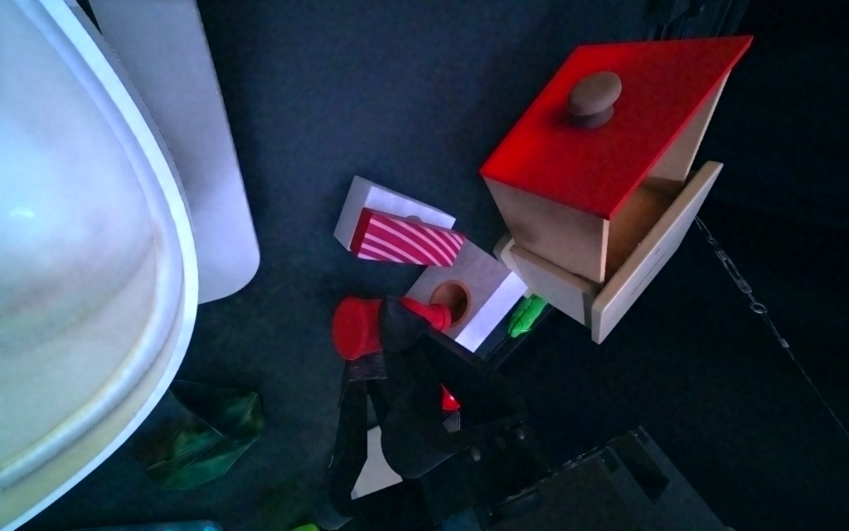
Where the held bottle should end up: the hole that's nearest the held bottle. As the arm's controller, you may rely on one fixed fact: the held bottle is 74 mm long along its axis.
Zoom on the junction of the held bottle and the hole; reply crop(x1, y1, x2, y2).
crop(310, 220, 500, 410)
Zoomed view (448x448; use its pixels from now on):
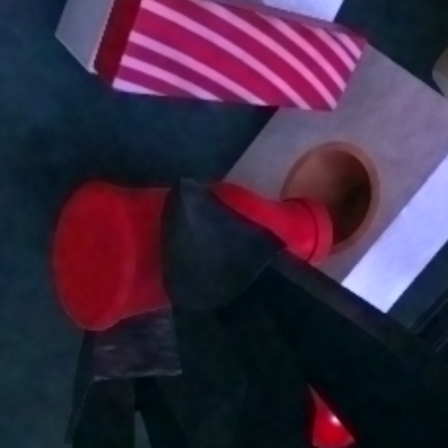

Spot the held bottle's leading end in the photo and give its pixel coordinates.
(307, 231)

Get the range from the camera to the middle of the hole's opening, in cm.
19.6 cm

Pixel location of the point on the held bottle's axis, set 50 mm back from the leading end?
(174, 245)

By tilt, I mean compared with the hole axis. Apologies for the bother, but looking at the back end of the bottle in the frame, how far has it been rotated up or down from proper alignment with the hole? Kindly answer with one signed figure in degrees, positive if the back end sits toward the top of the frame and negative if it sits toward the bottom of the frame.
-15°

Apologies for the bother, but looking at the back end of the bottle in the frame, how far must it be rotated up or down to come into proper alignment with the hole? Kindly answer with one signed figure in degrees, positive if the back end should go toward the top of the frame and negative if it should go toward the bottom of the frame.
+15°

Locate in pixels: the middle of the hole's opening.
(327, 197)

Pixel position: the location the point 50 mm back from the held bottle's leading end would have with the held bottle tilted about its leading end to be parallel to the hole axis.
(200, 195)

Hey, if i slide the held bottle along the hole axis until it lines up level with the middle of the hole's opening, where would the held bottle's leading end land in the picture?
(318, 235)

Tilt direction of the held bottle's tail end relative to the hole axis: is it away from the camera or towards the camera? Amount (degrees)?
away, 5°

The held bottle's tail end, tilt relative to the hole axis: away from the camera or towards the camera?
away
